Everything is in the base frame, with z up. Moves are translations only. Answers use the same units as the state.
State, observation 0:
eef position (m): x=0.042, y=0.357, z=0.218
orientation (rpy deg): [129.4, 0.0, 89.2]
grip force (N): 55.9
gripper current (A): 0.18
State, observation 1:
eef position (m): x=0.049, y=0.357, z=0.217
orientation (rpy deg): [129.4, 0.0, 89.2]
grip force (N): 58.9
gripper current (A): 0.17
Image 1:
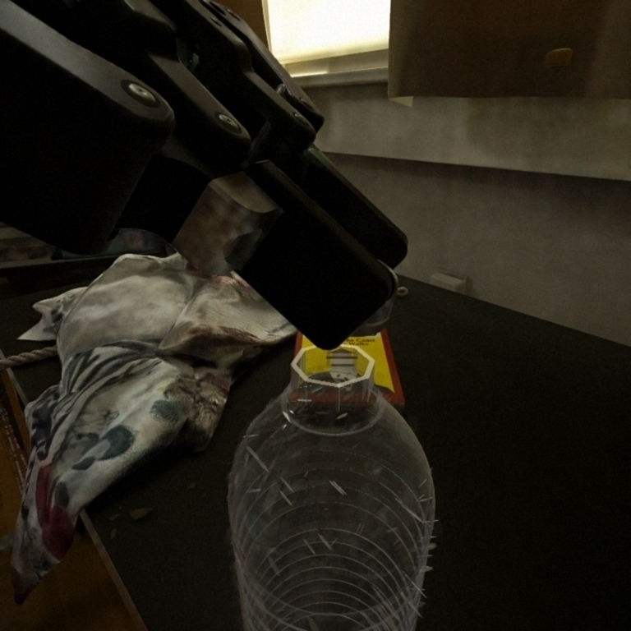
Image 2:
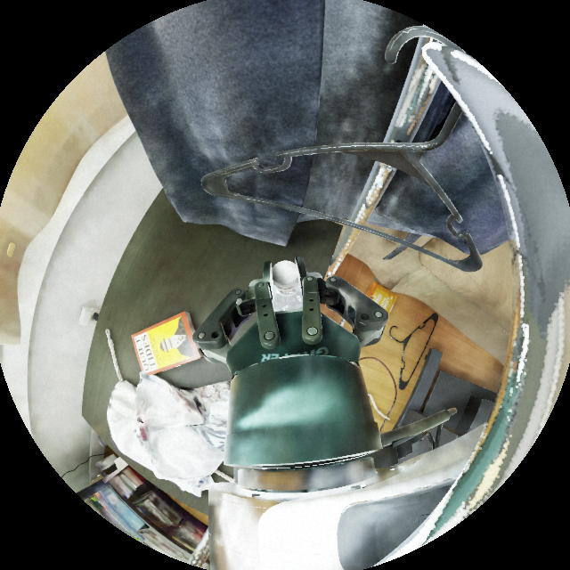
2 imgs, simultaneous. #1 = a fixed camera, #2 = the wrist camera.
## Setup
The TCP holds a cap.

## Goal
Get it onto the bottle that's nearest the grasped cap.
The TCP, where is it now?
x=0.049, y=0.357, z=0.217
